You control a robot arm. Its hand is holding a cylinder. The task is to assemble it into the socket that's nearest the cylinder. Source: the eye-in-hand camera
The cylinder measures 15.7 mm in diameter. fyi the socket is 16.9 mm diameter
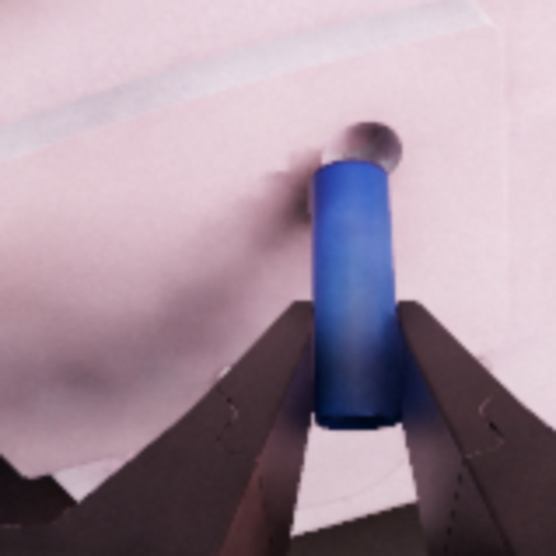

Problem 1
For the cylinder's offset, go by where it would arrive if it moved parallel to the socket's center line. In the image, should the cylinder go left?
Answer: No
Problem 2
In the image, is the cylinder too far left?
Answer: Yes
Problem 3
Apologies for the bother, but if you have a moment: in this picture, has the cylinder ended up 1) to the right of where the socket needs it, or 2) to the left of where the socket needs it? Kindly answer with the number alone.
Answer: 2
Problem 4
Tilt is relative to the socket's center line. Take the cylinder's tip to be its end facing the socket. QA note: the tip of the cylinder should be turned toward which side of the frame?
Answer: Left
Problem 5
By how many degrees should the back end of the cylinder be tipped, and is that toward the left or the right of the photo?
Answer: 16.8°, toward the right.
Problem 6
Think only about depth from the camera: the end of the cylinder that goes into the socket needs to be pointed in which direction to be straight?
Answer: Away from the camera
